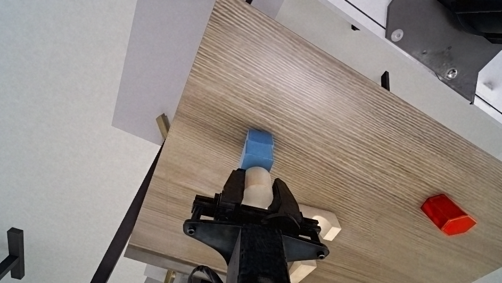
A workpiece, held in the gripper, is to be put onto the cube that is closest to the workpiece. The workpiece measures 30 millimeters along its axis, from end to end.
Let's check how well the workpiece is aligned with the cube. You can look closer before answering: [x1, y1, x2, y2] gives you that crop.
[200, 140, 300, 240]
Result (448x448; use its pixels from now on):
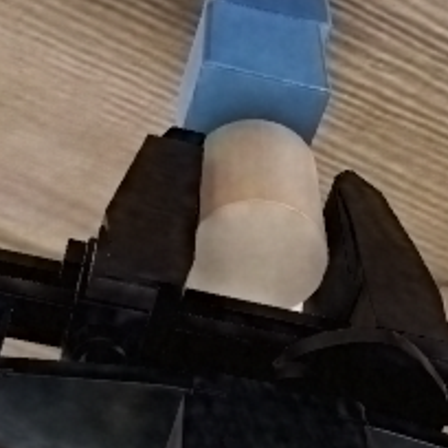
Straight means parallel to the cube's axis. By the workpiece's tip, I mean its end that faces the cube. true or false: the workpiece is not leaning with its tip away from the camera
false
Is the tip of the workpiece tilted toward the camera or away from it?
away
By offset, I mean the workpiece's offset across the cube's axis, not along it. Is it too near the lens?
No
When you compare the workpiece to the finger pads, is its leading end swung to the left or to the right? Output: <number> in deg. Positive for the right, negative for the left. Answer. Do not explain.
0
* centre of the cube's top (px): (250, 128)
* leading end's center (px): (252, 172)
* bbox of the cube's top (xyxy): [170, 60, 334, 191]
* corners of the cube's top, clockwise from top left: (203, 60), (334, 92), (293, 191), (170, 163)
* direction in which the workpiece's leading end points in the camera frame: [0.00, -0.42, 0.91]
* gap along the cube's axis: 2 mm
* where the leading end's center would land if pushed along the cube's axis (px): (252, 167)
